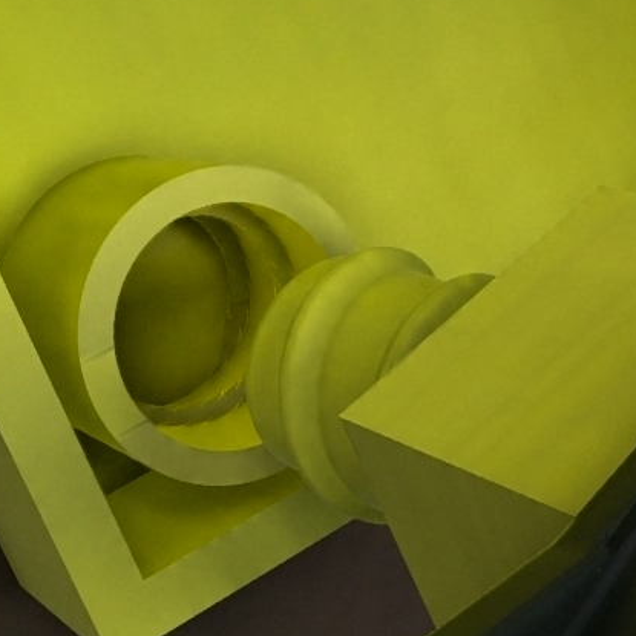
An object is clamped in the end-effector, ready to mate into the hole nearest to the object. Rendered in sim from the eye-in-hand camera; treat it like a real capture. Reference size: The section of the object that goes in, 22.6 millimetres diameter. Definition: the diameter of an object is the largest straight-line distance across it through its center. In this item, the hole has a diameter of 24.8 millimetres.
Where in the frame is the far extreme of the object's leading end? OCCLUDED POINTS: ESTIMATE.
[409, 385]
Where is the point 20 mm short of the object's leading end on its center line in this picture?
[485, 422]
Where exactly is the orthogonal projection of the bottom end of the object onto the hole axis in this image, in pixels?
[308, 351]
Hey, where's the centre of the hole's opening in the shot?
[232, 327]
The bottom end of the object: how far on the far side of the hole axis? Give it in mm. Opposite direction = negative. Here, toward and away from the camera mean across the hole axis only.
2.8
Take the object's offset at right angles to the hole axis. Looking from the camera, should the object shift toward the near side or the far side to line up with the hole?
Near side
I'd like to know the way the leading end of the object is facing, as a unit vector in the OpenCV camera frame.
[-0.66, -0.26, 0.71]
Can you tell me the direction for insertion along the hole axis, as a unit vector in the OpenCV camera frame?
[-0.50, -0.16, 0.85]
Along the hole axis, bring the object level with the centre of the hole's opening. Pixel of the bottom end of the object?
[255, 338]
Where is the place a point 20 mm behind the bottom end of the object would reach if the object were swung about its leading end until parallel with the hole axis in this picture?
[448, 399]
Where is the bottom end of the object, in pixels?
[332, 363]
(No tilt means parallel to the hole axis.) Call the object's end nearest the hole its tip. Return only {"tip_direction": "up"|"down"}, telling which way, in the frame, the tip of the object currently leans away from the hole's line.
{"tip_direction": "up"}
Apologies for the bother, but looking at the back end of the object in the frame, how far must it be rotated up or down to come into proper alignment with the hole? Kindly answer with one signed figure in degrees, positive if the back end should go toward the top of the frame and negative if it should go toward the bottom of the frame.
+3°
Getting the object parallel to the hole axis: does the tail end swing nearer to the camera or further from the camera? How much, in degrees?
Nearer, 13 degrees
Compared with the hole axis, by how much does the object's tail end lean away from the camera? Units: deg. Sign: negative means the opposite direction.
13
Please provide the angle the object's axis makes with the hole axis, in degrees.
14 degrees
